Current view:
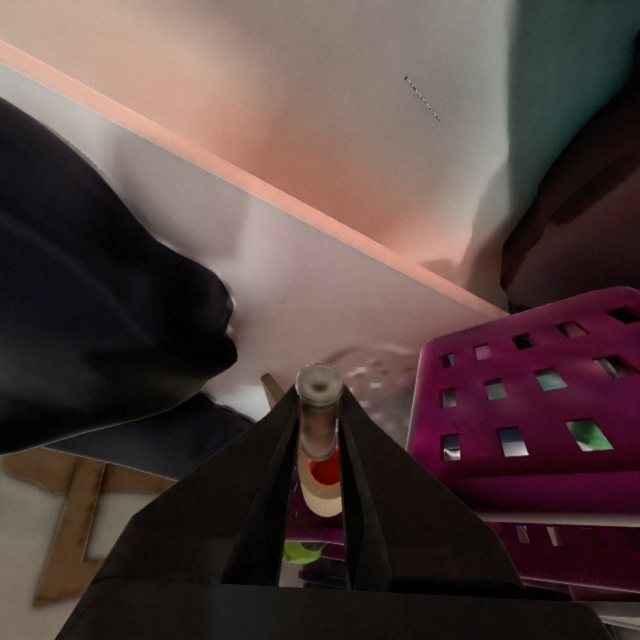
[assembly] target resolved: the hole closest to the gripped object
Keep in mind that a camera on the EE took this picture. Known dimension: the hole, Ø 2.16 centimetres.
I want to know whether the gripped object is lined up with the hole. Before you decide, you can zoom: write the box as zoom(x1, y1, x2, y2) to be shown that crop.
zoom(230, 320, 420, 510)
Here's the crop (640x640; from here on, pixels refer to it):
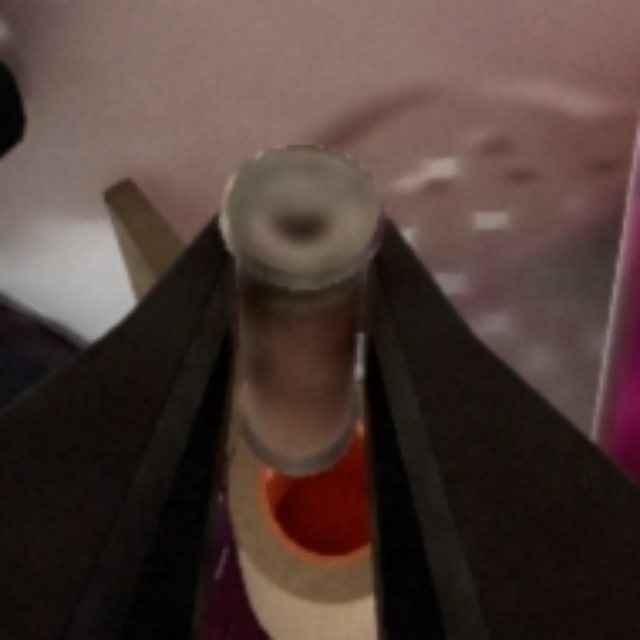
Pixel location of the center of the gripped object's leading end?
x=298, y=412
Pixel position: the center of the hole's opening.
x=330, y=480
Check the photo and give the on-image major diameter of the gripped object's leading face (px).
125 px
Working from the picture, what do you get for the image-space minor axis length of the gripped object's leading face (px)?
120 px
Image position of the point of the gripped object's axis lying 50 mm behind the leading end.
x=302, y=218
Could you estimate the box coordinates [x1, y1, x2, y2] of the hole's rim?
[266, 413, 394, 556]
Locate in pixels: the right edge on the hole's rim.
x=395, y=482
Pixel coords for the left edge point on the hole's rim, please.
x=265, y=479
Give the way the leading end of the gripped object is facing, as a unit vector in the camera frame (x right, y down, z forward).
[-0.01, 0.76, 0.65]
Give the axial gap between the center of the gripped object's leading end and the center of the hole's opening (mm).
23.4 mm
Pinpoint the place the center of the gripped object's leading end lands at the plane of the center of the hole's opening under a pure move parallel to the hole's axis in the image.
x=299, y=463
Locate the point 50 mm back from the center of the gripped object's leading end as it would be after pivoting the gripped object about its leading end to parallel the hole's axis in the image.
x=294, y=242
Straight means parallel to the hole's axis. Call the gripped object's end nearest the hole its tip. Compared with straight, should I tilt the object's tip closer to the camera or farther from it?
Farther from the camera.
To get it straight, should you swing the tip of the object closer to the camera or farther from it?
farther
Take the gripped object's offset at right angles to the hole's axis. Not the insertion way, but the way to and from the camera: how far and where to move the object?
2.5 mm closer to the camera
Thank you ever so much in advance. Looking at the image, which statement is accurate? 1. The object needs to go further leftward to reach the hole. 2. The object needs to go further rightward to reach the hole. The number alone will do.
2
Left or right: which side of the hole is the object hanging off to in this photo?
left
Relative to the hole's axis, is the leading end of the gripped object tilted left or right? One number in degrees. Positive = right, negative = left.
-1
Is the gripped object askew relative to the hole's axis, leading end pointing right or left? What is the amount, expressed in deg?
left, 1°
